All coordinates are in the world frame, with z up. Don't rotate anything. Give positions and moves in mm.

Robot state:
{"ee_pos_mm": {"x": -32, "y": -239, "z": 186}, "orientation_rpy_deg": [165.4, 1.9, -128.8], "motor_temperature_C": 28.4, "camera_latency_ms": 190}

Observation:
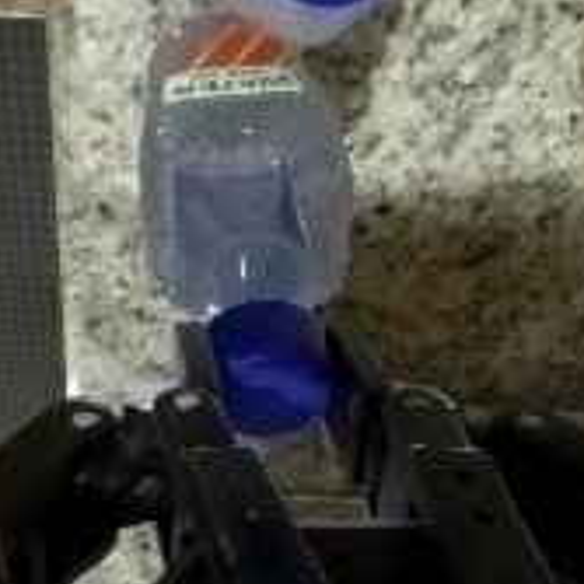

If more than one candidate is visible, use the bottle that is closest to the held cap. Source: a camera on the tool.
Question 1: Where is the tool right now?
{"x": -32, "y": -239, "z": 186}

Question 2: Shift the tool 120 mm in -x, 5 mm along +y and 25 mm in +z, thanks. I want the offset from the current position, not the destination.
{"x": -120, "y": 5, "z": 25}

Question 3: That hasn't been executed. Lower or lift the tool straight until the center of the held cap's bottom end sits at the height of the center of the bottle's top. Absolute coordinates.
{"x": -32, "y": -239, "z": 174}
